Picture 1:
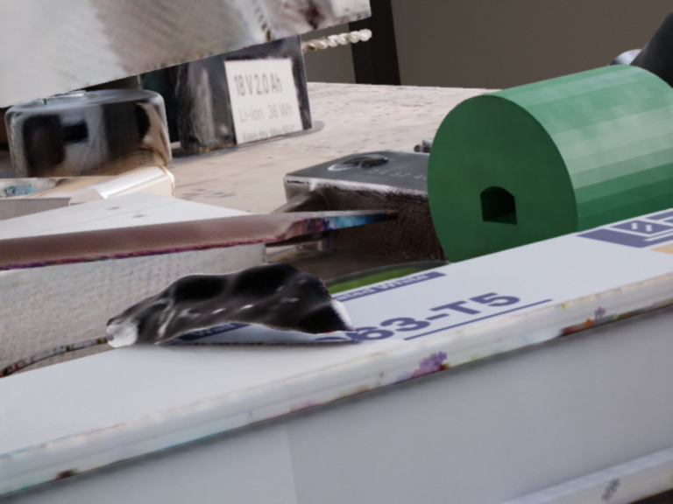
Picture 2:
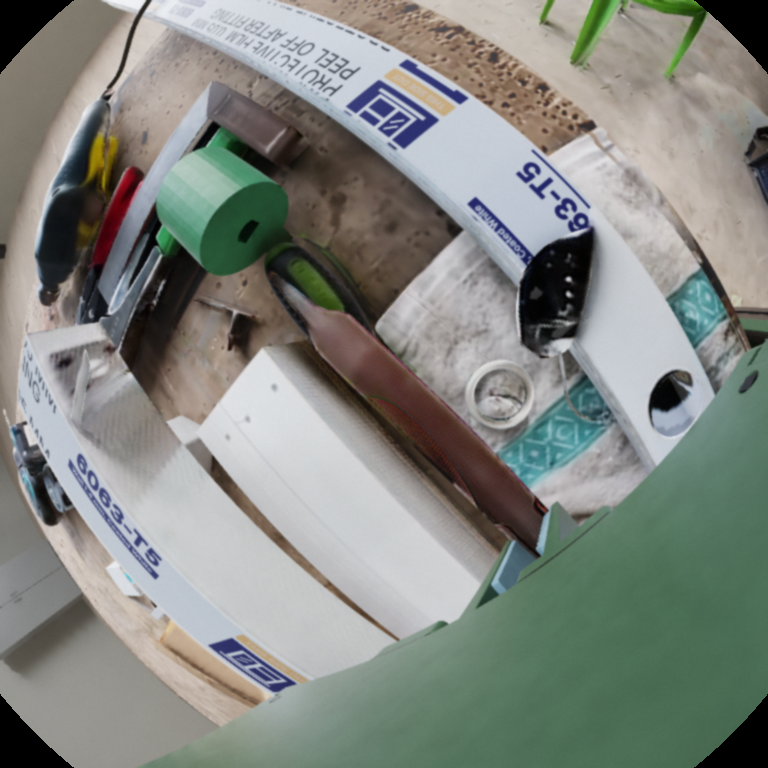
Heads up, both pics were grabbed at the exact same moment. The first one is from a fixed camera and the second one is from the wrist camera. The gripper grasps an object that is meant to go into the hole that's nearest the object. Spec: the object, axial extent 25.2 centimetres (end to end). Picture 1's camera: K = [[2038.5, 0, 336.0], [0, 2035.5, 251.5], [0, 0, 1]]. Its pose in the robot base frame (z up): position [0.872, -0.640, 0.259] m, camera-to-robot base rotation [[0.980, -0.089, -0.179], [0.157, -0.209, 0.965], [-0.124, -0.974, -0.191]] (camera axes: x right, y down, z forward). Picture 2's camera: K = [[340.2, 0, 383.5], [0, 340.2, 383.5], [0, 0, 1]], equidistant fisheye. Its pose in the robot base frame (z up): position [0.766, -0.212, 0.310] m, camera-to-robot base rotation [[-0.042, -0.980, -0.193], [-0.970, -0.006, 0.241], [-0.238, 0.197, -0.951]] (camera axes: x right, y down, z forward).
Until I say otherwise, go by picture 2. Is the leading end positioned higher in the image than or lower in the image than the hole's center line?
Lower

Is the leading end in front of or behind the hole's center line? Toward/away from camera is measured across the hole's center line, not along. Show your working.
Picture 2: leading end at (269, 272), hole at (247, 231)
Picture 1: leading end at (395, 214), hole at (497, 204)
Let g be the gap along the axis, d the offset away from picture 2's camera, and s the offset downward in picture 2
s ≈ 8.2 mm
In picture 2 it looks 22.6 mm out along the axis: 0.8 g + 0.6 d - 0.02 s = 22.6
In picture 1 it looks -4.6 mm across the axis (down is positive): 0.88 d - 0.48 s = -4.6
Solving: g = 29.0 mm, d = -0.8 mm
Answer: In front

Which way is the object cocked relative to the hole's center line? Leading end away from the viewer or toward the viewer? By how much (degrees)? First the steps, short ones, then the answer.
Leading end at (269, 272)
50 mm back along its center line: (335, 337)
If it were straight, that would be at (341, 337)
The difference has a component of 3.5 px toward the viewer
At about 0.53 px/mm, that's 3.5 / 0.53 = 6.6 mm
Its back end leans asin(6.6 / 50) = 8° that way, so its leading end points away from the viewer
Answer: Away, 8°
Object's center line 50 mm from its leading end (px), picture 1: (239, 227)
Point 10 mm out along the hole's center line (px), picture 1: (470, 212)
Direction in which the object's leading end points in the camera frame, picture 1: [0.79, -0.08, 0.61]
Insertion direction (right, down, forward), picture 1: [0.78, -0.21, 0.58]
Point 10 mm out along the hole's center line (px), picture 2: (258, 240)
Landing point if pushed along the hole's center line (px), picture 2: (236, 242)
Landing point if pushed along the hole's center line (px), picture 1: (477, 192)

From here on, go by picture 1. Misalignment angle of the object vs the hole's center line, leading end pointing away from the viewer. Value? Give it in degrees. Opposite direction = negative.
2

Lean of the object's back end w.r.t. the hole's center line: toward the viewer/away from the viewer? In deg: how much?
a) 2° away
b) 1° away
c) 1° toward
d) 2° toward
d

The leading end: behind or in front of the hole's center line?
Behind

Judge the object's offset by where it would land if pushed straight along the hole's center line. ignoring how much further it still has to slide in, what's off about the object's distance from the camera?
it's too far
